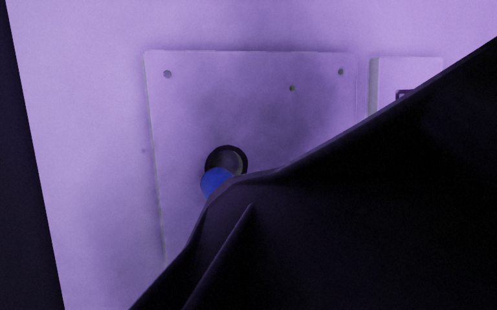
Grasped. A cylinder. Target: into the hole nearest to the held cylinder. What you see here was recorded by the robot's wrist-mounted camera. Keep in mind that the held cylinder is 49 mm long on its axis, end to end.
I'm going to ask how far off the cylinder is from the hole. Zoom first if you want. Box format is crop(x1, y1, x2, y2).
crop(180, 150, 290, 260)
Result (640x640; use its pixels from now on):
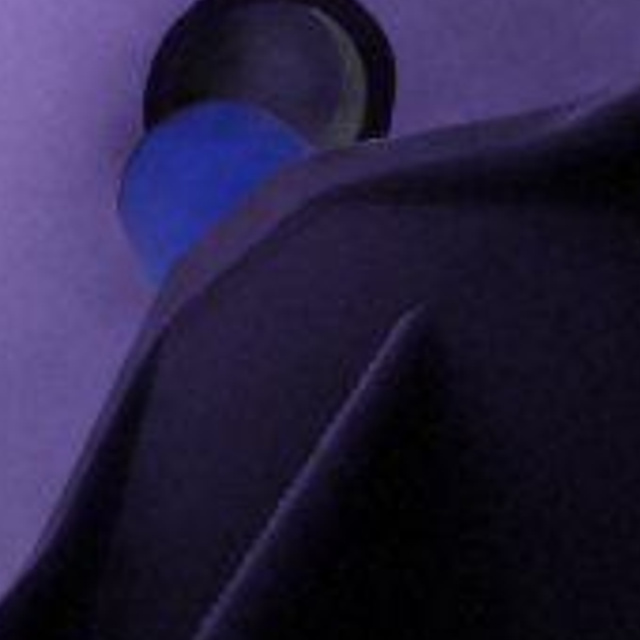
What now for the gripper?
Move the cylinder 6.1 mm right and 6.4 mm up in the image. Then slide it straight in.
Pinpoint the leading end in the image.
[216, 194]
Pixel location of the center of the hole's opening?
[272, 100]
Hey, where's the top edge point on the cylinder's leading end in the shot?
[214, 98]
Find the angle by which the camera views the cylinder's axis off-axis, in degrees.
19°
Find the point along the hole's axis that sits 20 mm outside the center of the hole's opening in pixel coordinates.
[339, 153]
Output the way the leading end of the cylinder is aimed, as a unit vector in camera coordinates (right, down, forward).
[-0.32, -0.16, 0.93]
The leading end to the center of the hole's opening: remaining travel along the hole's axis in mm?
5.2 mm
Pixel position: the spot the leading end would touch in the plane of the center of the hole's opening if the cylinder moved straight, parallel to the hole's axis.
[202, 179]
